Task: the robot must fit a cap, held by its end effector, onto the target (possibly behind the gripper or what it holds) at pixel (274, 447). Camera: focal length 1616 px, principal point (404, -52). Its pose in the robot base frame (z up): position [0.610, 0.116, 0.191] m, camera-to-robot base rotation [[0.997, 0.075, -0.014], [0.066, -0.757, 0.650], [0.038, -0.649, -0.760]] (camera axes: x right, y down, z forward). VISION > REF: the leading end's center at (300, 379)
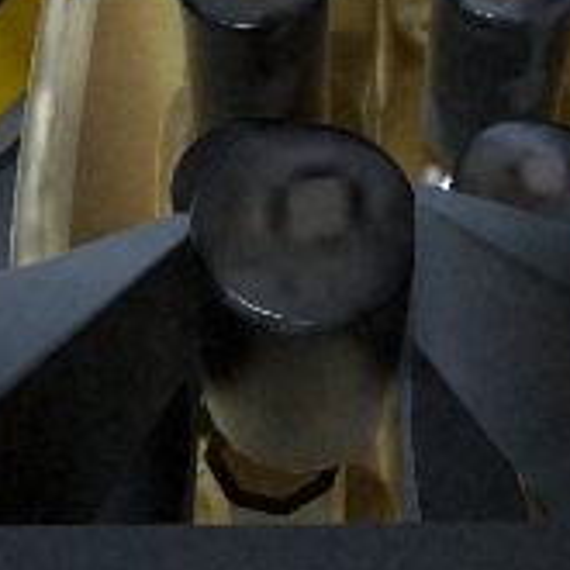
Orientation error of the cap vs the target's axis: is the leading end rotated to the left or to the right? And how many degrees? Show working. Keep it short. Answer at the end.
Leading end at (300, 379)
20 mm back along its center line: (304, 278)
If it were straight, that would be at (297, 256)
The difference has a component of 5.4 px to the right
At about 13.9 px/mm, that's 5.4 / 13.9 = 0.4 mm
Its top leans asin(0.4 / 20) = 1° that way, so its leading end points to the left
=> left, 1°
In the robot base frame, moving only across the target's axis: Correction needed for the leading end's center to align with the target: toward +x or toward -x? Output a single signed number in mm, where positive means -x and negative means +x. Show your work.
Move to the right ≈ -2.4 mm, along [0.99, 0.15, 0.00]
Move away from the viewer ≈ -2.8 mm, along [-0.15, 0.99, 0.00]
x: -2.4 × 0.99 + -2.8 × -0.15 = -2.0 mm
=> 2.0
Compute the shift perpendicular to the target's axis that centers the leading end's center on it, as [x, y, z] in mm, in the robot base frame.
[-1.9, -3.1, 0.0]
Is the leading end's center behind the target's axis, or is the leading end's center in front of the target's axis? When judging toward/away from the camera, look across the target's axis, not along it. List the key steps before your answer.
Leading end at (300, 379), target at (274, 447)
Gap along the axis ≈ 6.6 mm
Pushed straight on, it lands at (301, 414)
Its miss has a component of 31.4 px away from the viewer
Scale that way ≈ 11.3 px/mm
Offset = 31.4 / 11.3 = 2.8 mm
=> behind
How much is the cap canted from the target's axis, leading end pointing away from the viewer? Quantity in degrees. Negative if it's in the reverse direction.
5
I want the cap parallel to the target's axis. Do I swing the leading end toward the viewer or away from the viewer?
toward
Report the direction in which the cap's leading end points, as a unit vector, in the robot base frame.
[-0.03, 0.08, -1.00]
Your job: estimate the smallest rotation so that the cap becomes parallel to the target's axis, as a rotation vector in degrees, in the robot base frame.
[-5, -2, 0]
